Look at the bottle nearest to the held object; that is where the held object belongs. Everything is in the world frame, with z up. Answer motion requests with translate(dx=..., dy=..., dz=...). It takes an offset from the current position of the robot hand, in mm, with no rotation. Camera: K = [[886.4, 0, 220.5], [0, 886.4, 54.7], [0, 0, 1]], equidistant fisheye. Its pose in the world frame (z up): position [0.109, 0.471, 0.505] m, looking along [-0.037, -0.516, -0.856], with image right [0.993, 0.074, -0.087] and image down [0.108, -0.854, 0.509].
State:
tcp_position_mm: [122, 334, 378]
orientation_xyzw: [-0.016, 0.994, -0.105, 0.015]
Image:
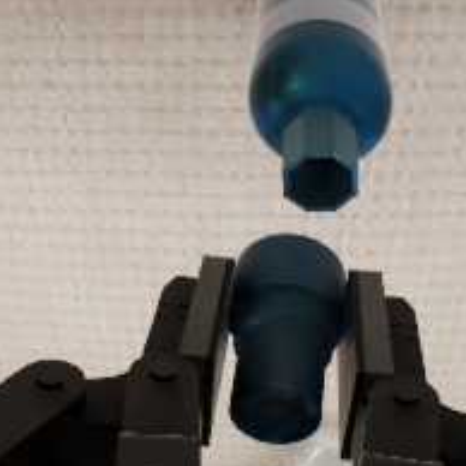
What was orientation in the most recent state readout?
[-0.016, 0.994, -0.105, 0.015]
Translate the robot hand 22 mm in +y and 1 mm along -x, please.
translate(dx=-1, dy=22, dz=0)
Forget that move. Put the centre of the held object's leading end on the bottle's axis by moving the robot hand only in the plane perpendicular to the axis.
translate(dx=5, dy=9, dz=0)
